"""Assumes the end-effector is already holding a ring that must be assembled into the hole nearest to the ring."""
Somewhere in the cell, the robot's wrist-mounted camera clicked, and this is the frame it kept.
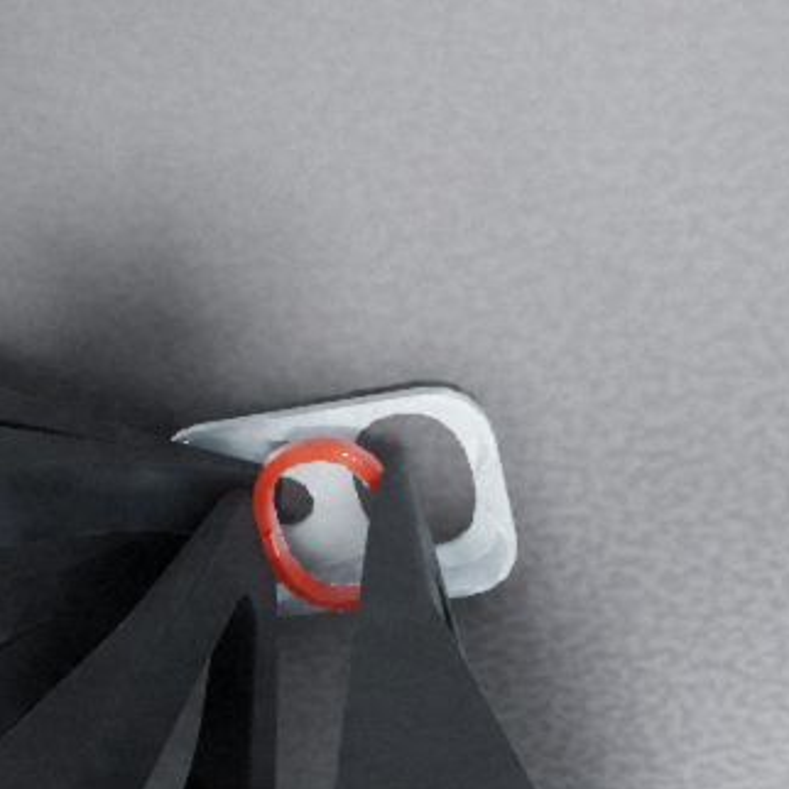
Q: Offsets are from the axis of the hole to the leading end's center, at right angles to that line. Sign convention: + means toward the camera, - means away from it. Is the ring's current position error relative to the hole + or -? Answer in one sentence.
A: The error is +.
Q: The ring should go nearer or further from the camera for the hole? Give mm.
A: Further, 2.2 mm.
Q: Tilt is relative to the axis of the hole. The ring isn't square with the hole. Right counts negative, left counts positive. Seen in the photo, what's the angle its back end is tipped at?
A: 3°
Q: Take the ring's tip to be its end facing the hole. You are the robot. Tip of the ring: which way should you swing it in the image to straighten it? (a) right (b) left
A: b
